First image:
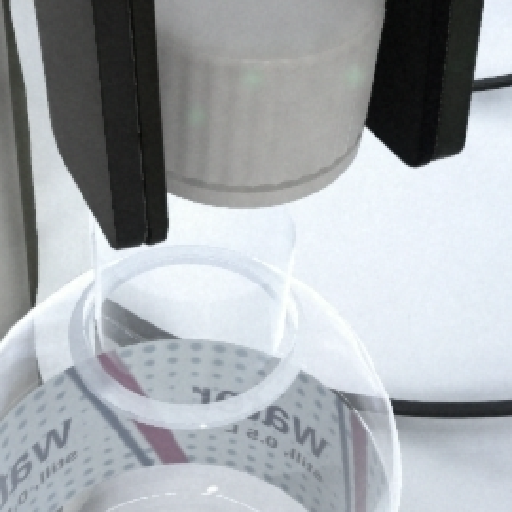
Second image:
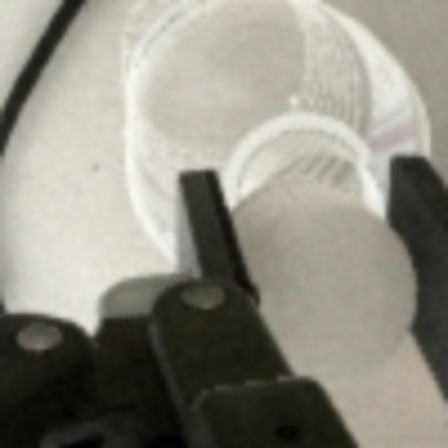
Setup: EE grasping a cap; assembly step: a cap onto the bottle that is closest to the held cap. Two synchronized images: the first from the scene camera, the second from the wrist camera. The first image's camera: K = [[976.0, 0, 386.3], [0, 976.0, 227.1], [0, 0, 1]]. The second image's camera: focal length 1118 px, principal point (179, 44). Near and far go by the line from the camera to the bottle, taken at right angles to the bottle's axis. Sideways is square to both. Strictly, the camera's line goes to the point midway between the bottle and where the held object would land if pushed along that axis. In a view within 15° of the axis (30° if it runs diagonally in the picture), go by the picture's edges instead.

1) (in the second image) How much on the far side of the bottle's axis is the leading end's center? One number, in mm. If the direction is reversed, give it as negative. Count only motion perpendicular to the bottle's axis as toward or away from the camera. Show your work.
The second image: leading end at (298, 264), bottle at (318, 219)
The first image: leading end at (235, 115), bottle at (197, 226)
Let g be the gap along the axis, d the offset away from the second image's camera, and s the offset to the right in the second image
s ≈ -6.3 mm
In the second image it looks 4.2 mm out along the axis: 0.34 g + 0.94 d + 0.05 s = 4.2
In the first image it looks 12.2 mm out along the axis: 0.73 g + 0.43 d - 0.54 s = 12.2
Solving: g = 11.7 mm, d = 0.6 mm
=> 0.6

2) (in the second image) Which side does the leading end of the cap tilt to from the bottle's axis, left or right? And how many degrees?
4 degrees left

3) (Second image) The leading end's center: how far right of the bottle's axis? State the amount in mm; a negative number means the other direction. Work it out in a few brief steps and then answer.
Leading end at (298, 264), bottle at (318, 219)
Gap along the axis ≈ 11.9 mm
Pushed straight on, it lands at (286, 240)
Its miss has a component of 38.0 px left
Scale that way ≈ 6.08 px/mm
Offset = 38.0 / 6.08 = 6.2 mm
=> -6.2

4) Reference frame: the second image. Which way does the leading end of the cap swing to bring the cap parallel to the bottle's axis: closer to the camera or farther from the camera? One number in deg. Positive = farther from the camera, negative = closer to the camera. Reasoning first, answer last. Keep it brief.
If it were straight, the cap would be seen about 21° from end-on
It's seen about 19° from end-on
Its tail end leans 21 - 19 = 2° closer to the camera, so its leading end points farther from the camera
=> -2
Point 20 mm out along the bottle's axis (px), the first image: (204, 77)
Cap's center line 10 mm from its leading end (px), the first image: (241, 39)
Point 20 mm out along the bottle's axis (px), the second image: (343, 259)
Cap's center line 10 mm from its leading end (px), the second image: (312, 282)
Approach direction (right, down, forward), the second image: [-0.06, -0.14, 0.99]
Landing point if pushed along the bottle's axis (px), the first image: (229, 197)

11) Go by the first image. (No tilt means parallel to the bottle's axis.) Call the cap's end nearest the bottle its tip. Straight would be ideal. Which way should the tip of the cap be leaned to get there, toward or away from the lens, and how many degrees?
Toward the lens, 4°
